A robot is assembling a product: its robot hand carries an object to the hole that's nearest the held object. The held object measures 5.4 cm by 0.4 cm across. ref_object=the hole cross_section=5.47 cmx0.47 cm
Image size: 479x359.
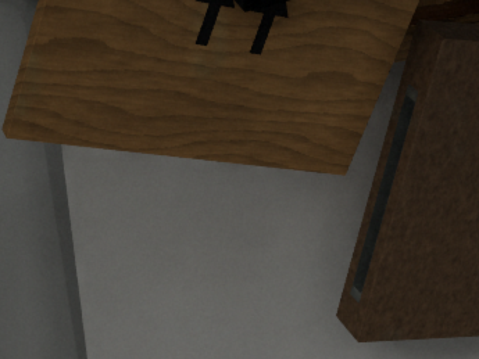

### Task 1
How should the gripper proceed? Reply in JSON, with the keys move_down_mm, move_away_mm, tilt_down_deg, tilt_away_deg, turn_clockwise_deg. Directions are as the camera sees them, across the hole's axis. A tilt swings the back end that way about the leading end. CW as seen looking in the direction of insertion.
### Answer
{"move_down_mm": 29.5, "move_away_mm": 6.7, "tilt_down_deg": 5, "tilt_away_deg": 4, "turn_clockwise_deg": -5}
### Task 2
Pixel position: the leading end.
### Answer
(381, 79)
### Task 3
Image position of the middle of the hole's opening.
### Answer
(382, 197)
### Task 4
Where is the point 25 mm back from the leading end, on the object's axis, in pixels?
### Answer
(295, 65)
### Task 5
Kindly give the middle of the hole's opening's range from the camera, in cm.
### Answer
34.8 cm
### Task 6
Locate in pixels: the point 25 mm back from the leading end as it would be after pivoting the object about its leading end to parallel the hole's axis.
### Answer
(292, 73)
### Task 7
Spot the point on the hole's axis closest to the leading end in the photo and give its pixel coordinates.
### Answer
(363, 197)
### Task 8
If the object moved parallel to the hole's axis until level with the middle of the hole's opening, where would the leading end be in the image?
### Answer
(401, 80)
